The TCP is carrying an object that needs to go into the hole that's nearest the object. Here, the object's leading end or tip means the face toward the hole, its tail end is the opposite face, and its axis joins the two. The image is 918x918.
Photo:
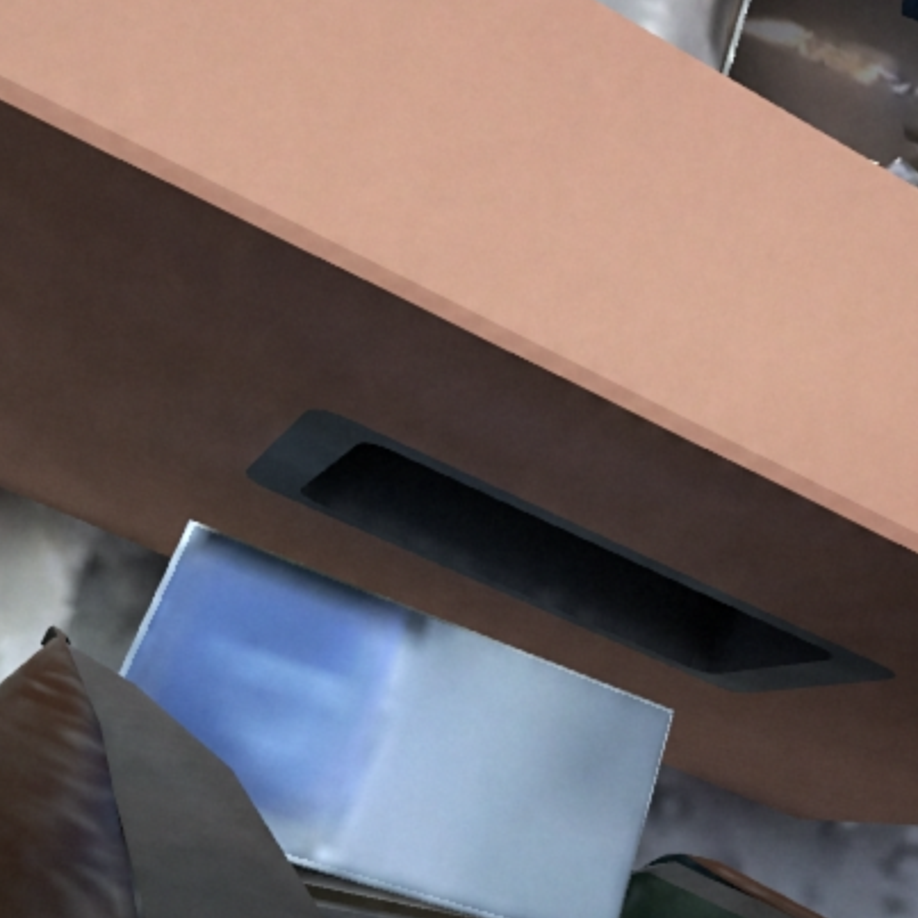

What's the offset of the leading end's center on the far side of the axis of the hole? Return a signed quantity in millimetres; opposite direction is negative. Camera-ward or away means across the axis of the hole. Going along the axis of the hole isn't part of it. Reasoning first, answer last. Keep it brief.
Leading end at x=415, y=630, hole at x=559, y=572
Gap along the axis ≈ 6.6 mm
Pushed straight in, it lands at x=453, y=526
Its miss has a component of 8.9 px toward the camera
Scale that way ≈ 4.63 px/mm
Offset = 8.9 / 4.63 = 1.9 mm
So: -1.9
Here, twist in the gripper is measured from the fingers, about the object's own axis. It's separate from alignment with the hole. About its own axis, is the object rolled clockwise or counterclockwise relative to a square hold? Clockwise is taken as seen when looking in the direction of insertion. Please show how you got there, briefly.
Across its leading end, its midline runs from x=181, y=538 to x=635, y=716
Square in the fingers, that would run from x=185, y=533 to x=622, y=716
So it's rolled about 7° counterclockwise
So: Counterclockwise
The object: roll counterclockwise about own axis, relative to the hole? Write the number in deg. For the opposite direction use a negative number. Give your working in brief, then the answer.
Across its leading end, its midline runs from x=181, y=538 to x=635, y=716
Matched to the hole, that would run from x=184, y=534 to x=626, y=716
So it's rolled about 5° counterclockwise
So: 5
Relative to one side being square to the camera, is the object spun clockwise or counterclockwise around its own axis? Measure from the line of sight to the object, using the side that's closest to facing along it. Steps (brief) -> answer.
Across its leading end, its midline runs from x=181, y=538 to x=635, y=716
Square to the camera, that would run from x=182, y=547 to x=648, y=712
So it's rolled about 10° clockwise
So: Clockwise
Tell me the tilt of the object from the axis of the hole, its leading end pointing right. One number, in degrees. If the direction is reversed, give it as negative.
0
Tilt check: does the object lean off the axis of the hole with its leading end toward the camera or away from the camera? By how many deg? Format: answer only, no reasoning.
Toward, 1°
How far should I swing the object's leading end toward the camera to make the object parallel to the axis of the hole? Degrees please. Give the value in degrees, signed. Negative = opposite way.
-1
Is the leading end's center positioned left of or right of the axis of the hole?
Left
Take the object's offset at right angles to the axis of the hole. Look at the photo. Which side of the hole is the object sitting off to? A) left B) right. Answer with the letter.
A
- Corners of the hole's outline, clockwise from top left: x=294, y=493, x=364, y=437, x=843, y=658, x=707, y=675
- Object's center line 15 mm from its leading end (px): x=327, y=879
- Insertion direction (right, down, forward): [0.33, -0.92, 0.24]
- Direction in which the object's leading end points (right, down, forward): [0.32, -0.92, 0.22]
